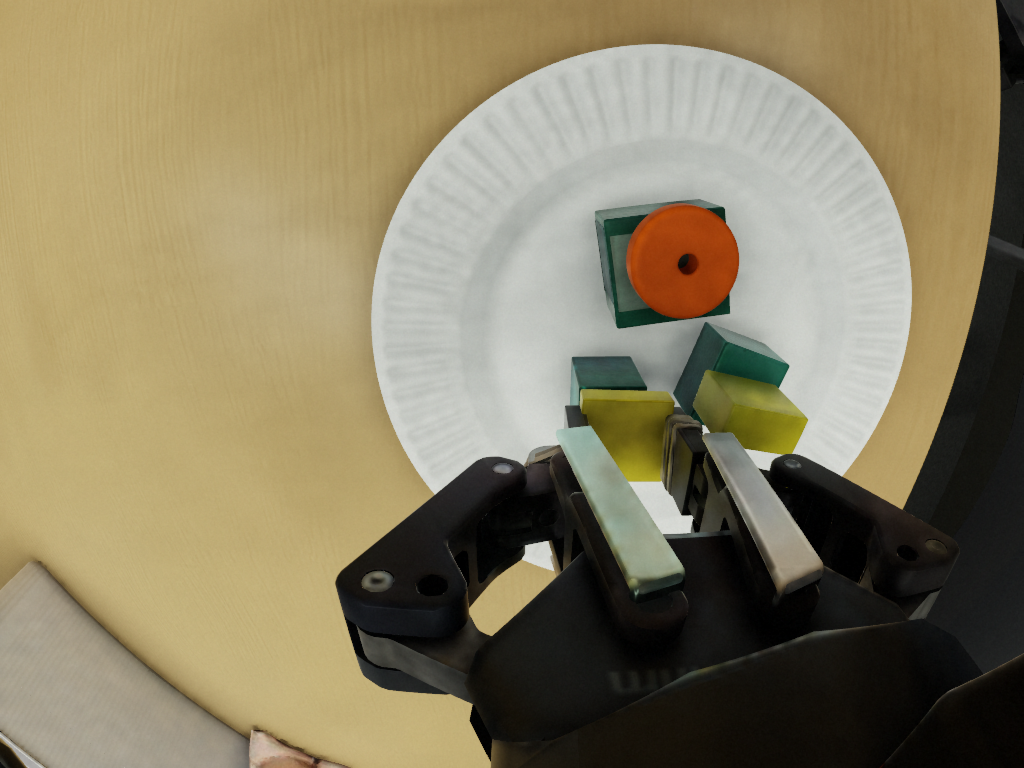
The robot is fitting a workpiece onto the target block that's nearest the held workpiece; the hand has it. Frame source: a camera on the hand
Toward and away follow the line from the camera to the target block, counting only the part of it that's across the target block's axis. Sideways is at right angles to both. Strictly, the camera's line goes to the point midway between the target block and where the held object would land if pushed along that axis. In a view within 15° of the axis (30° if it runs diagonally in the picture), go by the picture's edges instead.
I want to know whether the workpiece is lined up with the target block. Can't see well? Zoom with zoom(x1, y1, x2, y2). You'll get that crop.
zoom(550, 330, 710, 490)
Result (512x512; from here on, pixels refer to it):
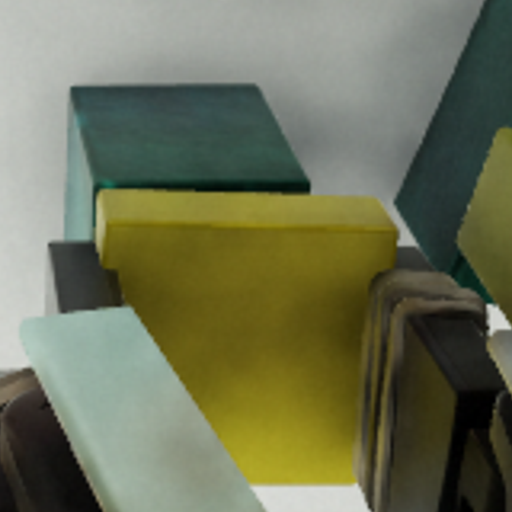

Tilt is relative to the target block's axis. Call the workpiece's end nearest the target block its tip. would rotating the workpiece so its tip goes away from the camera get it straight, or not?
no

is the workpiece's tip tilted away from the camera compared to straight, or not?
yes

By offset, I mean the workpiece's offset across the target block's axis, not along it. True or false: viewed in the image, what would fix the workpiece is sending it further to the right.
False

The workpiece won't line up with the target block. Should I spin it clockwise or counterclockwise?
Spin it 1.7° counterclockwise.

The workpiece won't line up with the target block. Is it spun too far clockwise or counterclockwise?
It's spun 1.7° too far clockwise.

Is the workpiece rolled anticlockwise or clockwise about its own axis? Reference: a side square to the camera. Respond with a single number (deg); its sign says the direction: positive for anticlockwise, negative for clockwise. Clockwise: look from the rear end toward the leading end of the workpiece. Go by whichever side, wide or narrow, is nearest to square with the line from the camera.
-23.6

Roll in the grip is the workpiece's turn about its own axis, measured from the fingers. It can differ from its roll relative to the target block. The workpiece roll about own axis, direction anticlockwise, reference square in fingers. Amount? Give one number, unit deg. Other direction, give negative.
-0.9

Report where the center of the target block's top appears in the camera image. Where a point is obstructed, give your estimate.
[193, 324]

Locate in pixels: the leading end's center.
[226, 322]

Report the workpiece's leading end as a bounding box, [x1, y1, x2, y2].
[78, 186, 379, 444]

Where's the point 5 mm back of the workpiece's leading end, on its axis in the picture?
[234, 342]

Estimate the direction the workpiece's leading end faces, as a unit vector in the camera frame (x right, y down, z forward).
[0.04, -0.36, 0.93]

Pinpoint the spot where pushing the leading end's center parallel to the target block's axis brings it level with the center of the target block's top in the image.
[222, 309]

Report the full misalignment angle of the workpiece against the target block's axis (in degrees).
4.9
